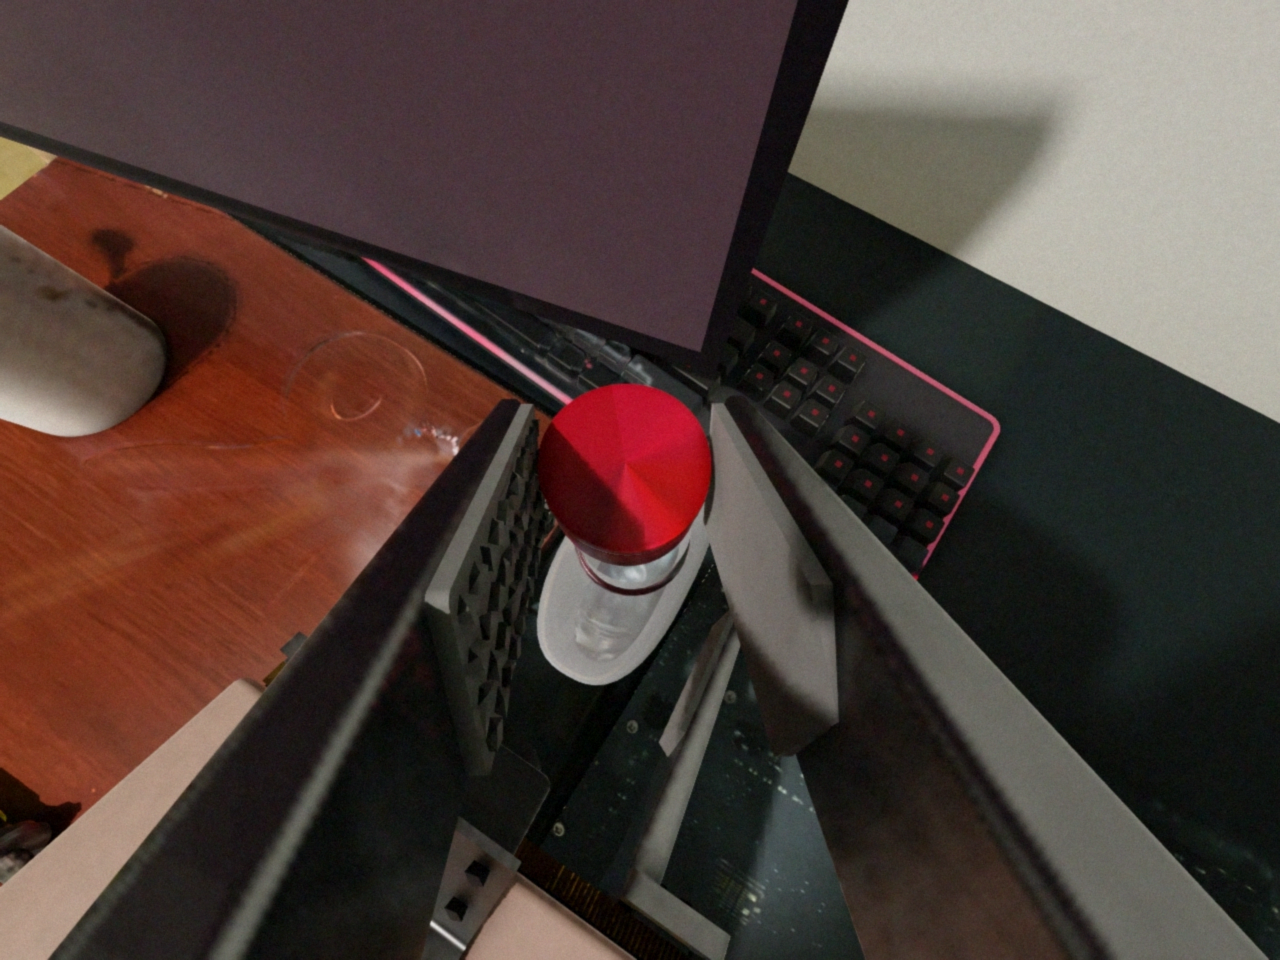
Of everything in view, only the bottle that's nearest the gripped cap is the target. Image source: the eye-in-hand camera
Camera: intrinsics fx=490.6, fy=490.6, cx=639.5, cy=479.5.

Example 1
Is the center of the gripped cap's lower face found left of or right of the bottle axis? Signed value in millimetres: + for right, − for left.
-2
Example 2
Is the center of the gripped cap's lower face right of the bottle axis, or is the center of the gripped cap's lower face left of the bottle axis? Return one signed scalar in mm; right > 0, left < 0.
-2
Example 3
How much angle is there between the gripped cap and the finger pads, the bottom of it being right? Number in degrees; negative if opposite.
1
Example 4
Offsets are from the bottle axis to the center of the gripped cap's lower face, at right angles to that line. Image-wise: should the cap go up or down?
Down
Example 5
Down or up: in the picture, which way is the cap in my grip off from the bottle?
up
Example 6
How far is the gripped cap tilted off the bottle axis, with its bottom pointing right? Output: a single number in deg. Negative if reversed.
0
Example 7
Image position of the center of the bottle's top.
(633, 523)
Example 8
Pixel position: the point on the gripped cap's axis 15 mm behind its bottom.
(625, 467)
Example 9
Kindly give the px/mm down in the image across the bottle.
4.6
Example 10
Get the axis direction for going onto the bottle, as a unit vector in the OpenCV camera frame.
[-0.03, 0.28, 0.96]
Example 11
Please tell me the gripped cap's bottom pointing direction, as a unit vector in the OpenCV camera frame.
[-0.03, 0.27, 0.96]
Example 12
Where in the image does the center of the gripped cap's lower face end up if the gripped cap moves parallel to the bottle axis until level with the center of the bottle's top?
(625, 499)
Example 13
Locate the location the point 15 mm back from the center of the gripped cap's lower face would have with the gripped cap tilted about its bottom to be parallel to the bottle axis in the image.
(626, 467)
